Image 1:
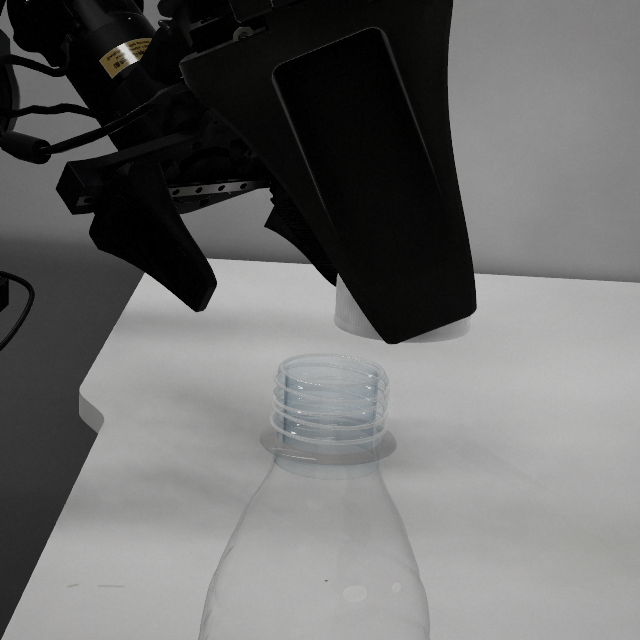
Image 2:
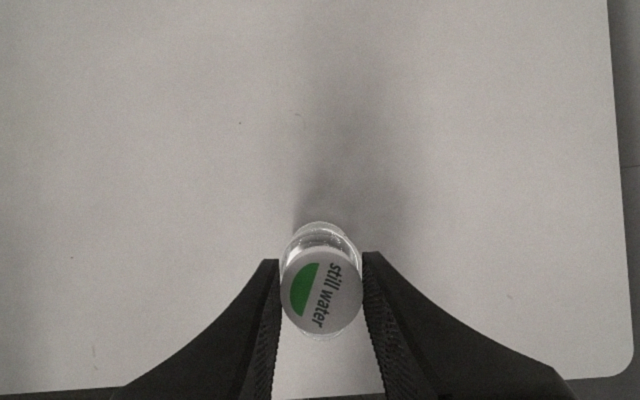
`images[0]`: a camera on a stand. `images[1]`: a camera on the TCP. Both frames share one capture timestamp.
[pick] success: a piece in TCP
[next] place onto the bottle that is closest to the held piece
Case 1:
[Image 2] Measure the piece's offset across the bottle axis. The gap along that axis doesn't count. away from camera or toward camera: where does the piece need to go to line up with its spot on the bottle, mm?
away from camera, 15 mm
